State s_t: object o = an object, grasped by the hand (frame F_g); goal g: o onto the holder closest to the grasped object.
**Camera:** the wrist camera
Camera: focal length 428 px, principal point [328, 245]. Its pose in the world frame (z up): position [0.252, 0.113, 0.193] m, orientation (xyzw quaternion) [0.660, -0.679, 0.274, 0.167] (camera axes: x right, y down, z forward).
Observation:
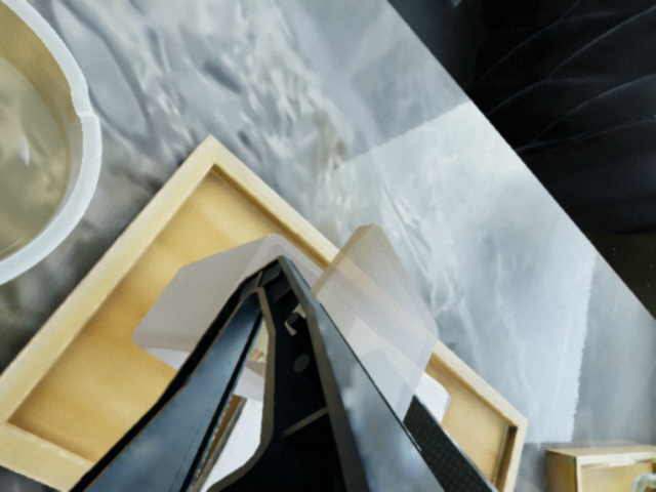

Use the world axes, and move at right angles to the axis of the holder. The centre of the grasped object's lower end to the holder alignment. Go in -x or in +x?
+x
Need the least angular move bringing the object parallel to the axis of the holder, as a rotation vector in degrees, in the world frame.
[-10, 1, 0]
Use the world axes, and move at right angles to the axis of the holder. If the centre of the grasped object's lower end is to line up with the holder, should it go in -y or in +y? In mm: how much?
3.3 mm +y
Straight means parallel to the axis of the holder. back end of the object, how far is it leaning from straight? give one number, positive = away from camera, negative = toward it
+10°
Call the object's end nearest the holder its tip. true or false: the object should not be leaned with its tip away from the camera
false
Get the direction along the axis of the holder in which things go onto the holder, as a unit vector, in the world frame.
[0.00, 0.00, -1.00]
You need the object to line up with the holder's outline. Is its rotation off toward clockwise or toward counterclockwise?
It's off toward clockwise.
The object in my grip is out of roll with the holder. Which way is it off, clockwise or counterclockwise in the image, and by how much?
Clockwise, by 12°.
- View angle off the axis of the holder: 31 degrees
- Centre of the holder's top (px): [290, 323]
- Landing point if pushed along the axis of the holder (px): [301, 332]
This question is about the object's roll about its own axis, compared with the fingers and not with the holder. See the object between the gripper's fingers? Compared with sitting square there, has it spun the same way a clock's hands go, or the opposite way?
It has spun the same way as a clock's hands, by 12°.
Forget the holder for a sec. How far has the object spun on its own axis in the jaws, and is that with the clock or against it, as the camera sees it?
12 degrees with the clock
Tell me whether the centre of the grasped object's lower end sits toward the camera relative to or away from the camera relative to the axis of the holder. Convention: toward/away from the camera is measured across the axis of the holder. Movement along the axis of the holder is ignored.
Away
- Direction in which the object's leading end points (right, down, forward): [-0.73, 0.13, 0.67]
